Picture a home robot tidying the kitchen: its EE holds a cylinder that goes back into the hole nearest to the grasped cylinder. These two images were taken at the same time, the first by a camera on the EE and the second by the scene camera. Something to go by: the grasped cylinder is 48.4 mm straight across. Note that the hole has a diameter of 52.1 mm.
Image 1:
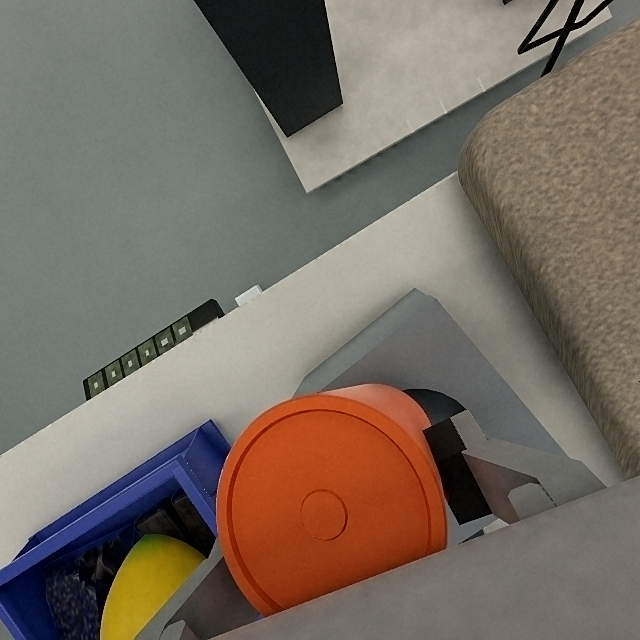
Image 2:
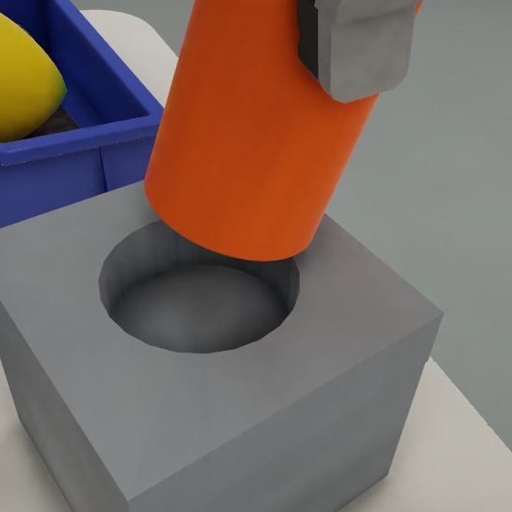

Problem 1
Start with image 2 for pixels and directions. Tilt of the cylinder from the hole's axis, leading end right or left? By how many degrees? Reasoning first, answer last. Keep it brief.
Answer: Leading end at (230, 206)
50 mm back along its center line: (294, 35)
If it were straight, that would be at (236, 32)
The difference has a component of 59.6 px right
At about 4.31 px/mm, that's 59.6 / 4.31 = 13.8 mm
Its tail end leans asin(13.8 / 50) = 16° that way, so its leading end points left
Final answer: Left, 16°
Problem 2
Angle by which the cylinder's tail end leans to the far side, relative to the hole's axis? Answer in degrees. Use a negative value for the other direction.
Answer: +6
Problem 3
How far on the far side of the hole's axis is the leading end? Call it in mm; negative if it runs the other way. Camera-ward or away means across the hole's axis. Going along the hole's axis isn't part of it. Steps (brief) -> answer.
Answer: Image 2: leading end at (230, 206), hole at (201, 276)
Image 1: leading end at (374, 443), hole at (418, 447)
Let g be the gap along the axis, d the offset away from image 2's camera, and s the offset to the right in image 2
s ≈ 7.6 mm
In image 2 it looks 19.4 mm out along the axis: 0.72 g + 0.69 d - 0.02 s = 19.4
In image 1 it looks -16.9 mm across the axis (right is positive): -0.99 d + 0.14 s = -16.9
Solving: g = 9.8 mm, d = 18.1 mm
Final answer: +18.1
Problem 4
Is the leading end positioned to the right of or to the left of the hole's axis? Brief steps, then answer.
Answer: Leading end at (230, 206), hole at (201, 276)
Gap along the axis ≈ 9.7 mm
Pushed straight in, it lands at (229, 233)
Its miss has a component of 27.8 px right
Scale that way ≈ 3.66 px/mm
Offset = 27.8 / 3.66 = 7.6 mm
Final answer: Right
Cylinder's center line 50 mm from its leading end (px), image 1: (353, 472)
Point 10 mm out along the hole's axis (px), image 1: (421, 458)
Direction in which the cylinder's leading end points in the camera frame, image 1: [0.25, 0.13, 0.96]
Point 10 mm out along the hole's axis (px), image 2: (201, 248)
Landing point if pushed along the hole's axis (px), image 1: (374, 433)
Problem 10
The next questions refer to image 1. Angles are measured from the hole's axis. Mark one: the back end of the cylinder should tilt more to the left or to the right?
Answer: right
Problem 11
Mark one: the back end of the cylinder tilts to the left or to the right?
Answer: left
